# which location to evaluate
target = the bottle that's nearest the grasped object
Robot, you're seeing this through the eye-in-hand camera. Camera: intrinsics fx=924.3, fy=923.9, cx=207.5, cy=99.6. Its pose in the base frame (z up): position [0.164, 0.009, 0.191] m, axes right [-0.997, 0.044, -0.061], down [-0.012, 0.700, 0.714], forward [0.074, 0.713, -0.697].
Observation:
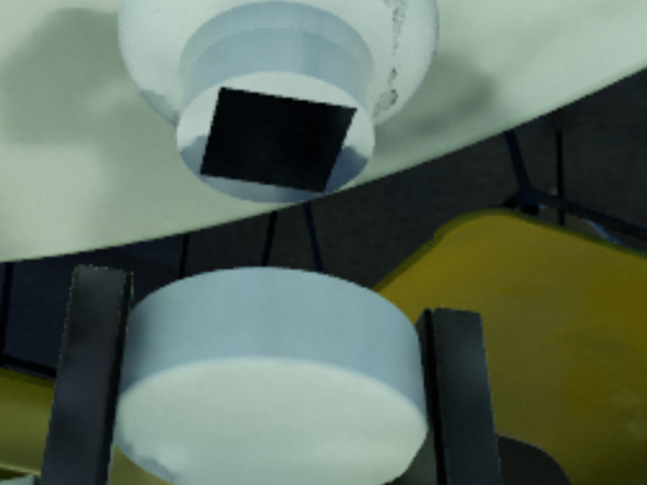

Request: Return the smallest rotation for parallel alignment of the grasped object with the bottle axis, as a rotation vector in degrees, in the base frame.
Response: [0, 0, 0]
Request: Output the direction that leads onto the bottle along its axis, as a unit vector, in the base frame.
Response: [0.00, 0.00, -1.00]
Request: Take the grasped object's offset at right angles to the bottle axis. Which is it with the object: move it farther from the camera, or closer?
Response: Move it closer to the camera, 2.1 mm.
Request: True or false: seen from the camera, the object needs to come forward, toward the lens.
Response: True
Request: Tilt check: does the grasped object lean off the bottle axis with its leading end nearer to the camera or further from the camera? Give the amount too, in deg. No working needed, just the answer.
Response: 0.0°
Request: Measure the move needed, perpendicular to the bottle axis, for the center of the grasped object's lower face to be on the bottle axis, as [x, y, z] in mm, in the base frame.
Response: [-0.5, -2.1, 0.0]
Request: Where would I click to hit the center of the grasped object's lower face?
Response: (268, 352)
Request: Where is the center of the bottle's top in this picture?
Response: (274, 142)
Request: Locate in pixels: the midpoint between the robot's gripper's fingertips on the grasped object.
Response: (269, 315)
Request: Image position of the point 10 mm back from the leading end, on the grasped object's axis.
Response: (267, 424)
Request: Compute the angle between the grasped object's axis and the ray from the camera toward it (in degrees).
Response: 60.8°
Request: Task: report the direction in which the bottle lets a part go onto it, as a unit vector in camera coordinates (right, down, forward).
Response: [0.06, -0.71, 0.70]
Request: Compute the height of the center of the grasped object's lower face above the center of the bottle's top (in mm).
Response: 35.4 mm
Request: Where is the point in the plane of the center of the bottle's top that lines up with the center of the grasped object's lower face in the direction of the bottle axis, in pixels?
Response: (271, 151)
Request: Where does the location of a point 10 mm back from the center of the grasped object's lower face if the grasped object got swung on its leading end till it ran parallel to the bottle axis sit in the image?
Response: (267, 424)
